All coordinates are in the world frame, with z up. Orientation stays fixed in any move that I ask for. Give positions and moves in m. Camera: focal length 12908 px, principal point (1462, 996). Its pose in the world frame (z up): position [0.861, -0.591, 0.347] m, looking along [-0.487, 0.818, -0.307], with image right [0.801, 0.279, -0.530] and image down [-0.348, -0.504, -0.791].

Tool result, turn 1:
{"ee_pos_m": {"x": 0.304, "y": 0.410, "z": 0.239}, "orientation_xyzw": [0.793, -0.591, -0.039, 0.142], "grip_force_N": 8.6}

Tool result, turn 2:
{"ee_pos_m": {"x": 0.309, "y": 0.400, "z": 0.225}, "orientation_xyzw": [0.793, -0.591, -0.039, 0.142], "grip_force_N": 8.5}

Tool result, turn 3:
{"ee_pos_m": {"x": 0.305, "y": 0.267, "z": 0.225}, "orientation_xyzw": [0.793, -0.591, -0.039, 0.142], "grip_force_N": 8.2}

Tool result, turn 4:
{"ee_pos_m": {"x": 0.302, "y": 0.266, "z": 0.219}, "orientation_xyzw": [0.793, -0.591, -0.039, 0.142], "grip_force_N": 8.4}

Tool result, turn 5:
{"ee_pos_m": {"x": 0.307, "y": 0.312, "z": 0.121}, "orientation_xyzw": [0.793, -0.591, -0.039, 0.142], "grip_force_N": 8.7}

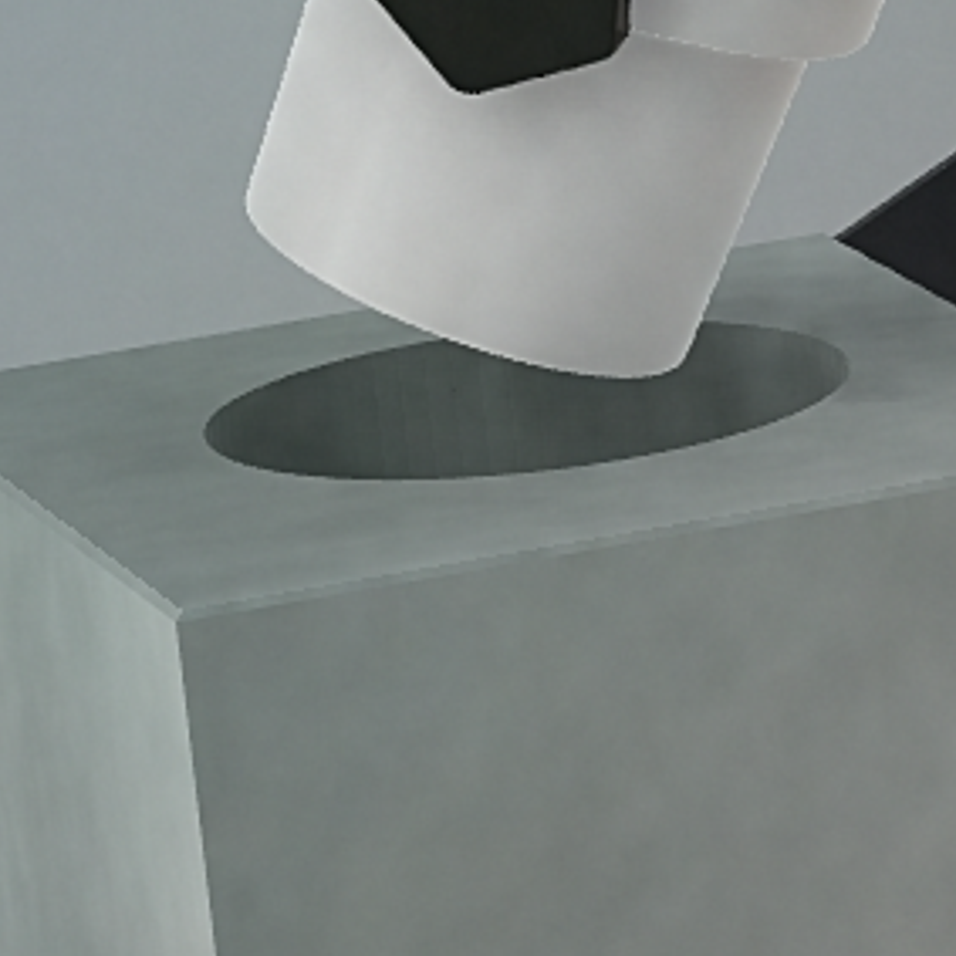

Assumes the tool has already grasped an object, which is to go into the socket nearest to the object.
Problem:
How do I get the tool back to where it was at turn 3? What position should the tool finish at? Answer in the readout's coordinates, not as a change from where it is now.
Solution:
{"x": 0.305, "y": 0.267, "z": 0.225}

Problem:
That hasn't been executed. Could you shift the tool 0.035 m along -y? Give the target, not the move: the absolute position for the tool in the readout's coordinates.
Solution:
{"x": 0.307, "y": 0.277, "z": 0.121}
